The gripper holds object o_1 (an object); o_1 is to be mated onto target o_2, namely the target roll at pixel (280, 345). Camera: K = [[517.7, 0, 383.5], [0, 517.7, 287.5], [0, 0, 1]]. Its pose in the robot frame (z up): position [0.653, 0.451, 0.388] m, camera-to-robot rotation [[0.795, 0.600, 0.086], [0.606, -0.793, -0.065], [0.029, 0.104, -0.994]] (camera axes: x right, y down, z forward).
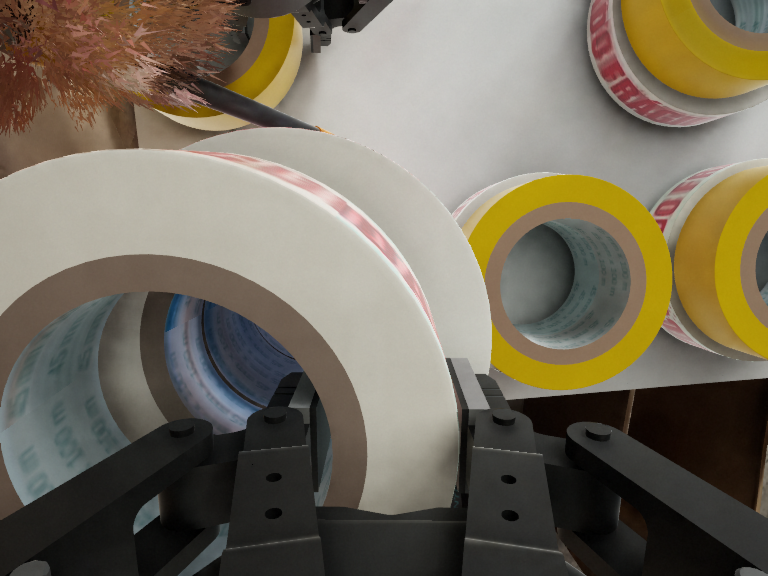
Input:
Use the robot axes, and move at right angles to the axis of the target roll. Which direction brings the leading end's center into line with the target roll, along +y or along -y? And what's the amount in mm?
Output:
16 mm +y
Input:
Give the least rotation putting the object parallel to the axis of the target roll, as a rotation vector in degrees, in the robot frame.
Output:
[-7, -3, 0]
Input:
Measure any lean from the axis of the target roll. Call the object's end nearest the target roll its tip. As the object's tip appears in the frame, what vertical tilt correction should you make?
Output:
Tip tilted down
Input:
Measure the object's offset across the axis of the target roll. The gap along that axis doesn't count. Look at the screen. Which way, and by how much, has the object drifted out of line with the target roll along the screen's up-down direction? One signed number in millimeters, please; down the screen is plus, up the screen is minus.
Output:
+8 mm
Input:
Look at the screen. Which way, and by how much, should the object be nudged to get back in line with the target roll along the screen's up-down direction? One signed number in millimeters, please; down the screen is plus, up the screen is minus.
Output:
-8 mm
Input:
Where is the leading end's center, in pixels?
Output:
(222, 377)
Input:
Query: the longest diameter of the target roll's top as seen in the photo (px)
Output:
431
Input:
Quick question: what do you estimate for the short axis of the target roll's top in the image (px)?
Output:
415
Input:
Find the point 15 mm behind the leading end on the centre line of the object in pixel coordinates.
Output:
(206, 399)
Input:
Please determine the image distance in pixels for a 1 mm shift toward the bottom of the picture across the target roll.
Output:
2.9
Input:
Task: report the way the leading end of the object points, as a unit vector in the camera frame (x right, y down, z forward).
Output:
[0.00, -0.24, 0.97]
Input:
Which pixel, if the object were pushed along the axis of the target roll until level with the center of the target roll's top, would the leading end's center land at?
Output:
(233, 366)
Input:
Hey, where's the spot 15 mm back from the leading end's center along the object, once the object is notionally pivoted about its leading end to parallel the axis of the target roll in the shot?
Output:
(207, 392)
